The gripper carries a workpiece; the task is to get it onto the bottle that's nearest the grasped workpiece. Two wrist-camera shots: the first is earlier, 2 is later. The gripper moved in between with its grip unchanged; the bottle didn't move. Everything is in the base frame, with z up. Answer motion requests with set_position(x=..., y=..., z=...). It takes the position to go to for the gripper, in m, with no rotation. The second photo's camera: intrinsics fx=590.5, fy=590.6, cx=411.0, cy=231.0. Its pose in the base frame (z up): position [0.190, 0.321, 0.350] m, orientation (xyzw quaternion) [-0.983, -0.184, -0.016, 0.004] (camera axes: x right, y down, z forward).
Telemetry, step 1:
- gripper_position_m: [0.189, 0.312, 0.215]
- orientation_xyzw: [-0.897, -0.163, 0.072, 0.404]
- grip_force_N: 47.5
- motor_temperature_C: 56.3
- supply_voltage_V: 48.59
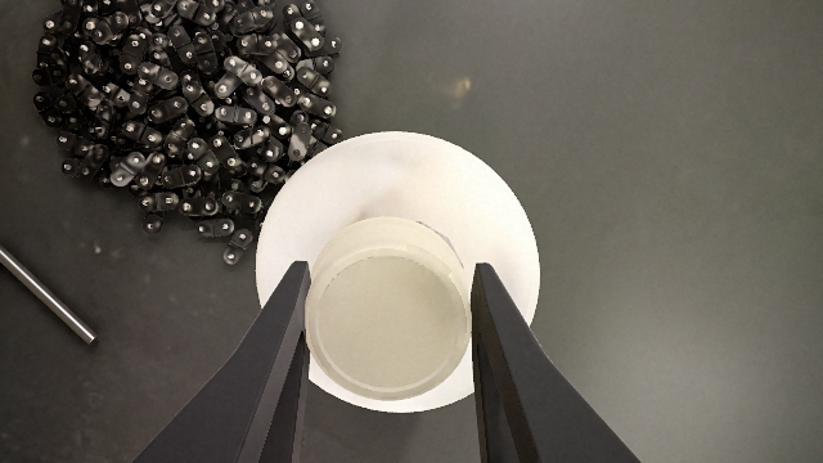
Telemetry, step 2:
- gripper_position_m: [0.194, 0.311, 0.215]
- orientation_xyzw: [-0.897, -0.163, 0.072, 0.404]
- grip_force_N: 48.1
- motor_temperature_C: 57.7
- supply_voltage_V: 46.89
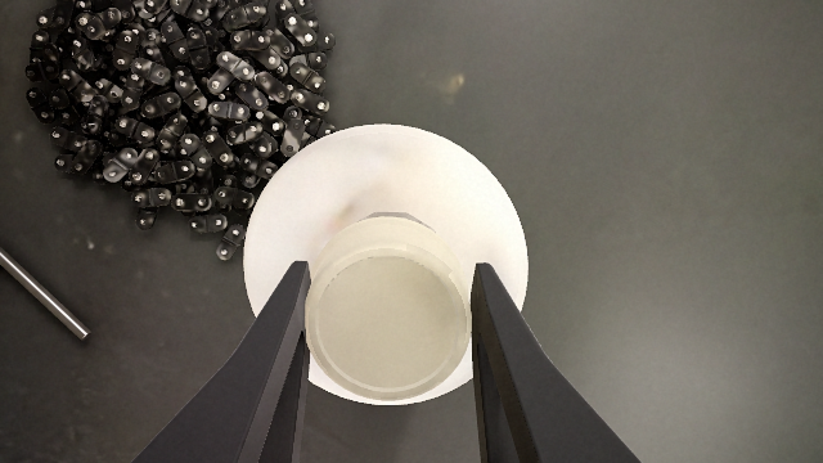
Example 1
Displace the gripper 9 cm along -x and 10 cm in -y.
set_position(x=0.104, y=0.211, z=0.215)

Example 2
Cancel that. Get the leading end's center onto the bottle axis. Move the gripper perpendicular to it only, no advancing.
set_position(x=0.192, y=0.316, z=0.215)
